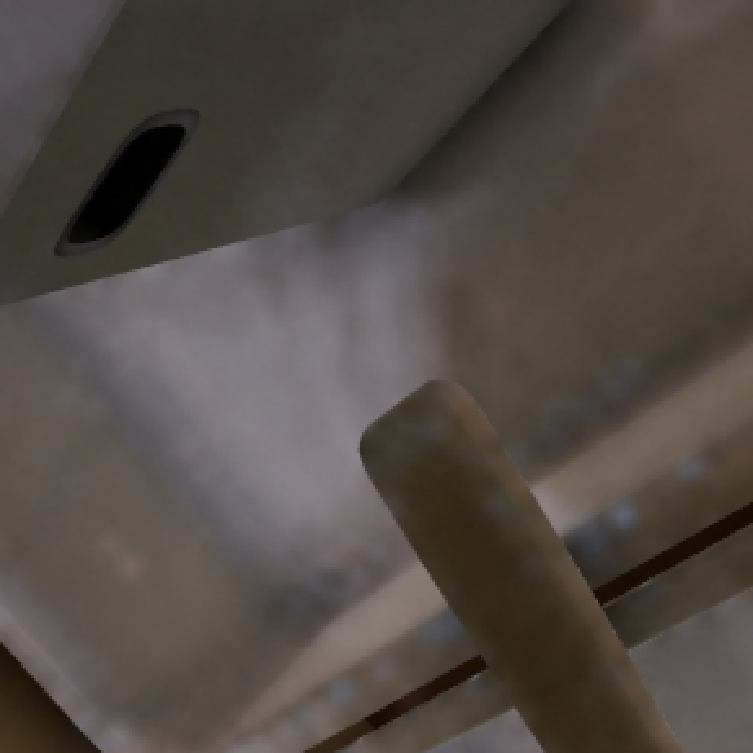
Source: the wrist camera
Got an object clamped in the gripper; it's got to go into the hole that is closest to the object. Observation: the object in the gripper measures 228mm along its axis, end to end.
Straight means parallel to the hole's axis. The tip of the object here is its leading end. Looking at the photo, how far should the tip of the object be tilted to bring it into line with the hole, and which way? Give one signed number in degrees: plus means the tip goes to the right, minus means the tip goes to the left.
-5°
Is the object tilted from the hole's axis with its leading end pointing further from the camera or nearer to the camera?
Further
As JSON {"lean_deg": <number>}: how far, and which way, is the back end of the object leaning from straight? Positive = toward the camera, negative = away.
{"lean_deg": 2}
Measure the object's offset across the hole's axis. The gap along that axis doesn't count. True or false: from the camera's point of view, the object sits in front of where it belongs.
True
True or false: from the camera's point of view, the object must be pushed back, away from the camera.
True
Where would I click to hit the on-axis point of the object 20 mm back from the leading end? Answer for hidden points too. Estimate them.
x=504, y=576
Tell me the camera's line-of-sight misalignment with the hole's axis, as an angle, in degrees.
69
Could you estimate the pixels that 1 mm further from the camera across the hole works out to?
4.5
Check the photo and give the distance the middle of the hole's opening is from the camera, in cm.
10.8 cm
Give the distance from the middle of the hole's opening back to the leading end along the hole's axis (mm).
31
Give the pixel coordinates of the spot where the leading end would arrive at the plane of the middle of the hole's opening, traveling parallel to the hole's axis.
x=189, y=121
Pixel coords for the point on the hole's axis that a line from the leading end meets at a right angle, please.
x=331, y=456
